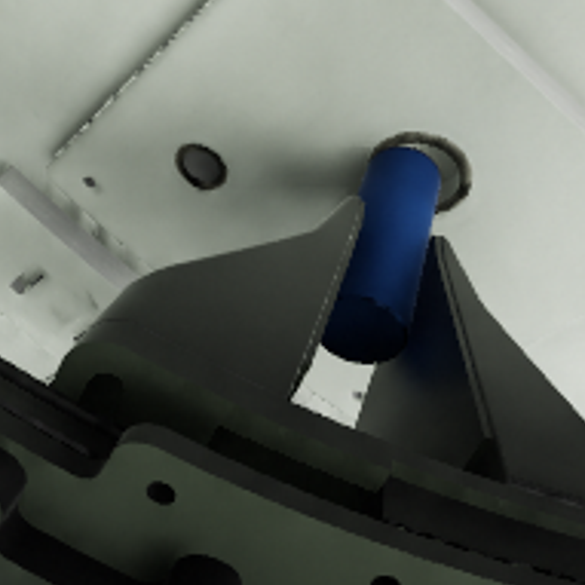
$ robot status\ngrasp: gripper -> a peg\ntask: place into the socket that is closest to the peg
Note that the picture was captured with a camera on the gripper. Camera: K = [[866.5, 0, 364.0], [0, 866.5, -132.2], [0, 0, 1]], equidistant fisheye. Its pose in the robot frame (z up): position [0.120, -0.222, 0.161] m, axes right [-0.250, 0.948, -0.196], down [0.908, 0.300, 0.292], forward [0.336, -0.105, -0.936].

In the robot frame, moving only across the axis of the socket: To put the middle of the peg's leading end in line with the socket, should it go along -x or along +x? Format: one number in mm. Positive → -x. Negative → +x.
0.0

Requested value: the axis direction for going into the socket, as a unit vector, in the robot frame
[0.00, 0.00, -1.00]

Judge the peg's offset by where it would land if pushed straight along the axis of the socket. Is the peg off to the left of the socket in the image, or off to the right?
It's off to the left.

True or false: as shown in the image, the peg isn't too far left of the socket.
False

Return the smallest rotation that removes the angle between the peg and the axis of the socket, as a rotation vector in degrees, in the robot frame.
[-1, 5, 0]

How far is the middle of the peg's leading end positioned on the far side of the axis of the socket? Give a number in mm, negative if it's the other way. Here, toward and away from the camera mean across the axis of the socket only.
-0.3

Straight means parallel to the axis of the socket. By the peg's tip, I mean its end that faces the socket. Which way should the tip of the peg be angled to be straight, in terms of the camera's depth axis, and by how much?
Toward the camera, 5°

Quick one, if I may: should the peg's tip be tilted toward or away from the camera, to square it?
Toward

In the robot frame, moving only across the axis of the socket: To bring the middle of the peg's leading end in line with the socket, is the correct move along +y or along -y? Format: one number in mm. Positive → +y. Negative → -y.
3.2

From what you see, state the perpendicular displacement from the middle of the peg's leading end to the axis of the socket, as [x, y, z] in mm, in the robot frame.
[0.0, 3.2, 0.0]

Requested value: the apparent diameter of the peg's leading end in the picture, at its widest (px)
75 px

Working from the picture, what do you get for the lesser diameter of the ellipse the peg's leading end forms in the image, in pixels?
62 px

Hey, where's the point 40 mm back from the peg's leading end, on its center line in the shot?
(369, 297)

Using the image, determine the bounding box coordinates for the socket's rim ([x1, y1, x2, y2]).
[379, 143, 460, 207]

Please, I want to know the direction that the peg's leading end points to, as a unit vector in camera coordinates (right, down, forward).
[0.18, -0.21, 0.96]

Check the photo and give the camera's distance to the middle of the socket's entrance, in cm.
18.5 cm

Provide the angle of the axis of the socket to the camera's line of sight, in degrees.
38 degrees

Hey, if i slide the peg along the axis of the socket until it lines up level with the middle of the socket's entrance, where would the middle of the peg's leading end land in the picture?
(404, 171)

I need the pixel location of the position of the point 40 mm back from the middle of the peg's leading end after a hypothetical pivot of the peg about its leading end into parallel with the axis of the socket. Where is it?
(366, 312)
